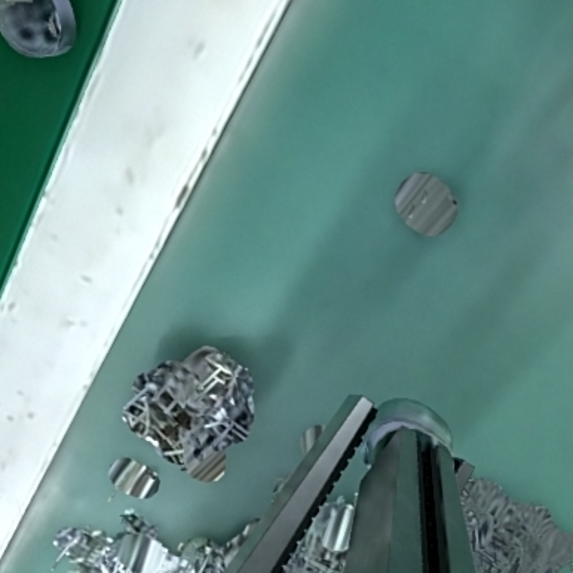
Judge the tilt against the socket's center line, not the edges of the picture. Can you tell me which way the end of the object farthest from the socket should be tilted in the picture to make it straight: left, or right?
Left
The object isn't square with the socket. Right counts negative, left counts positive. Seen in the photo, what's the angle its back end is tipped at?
-4°
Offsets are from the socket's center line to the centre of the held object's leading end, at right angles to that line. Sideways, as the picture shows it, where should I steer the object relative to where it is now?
Further left
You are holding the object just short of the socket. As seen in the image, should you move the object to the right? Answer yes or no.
No
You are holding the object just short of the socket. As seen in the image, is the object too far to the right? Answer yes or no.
Yes
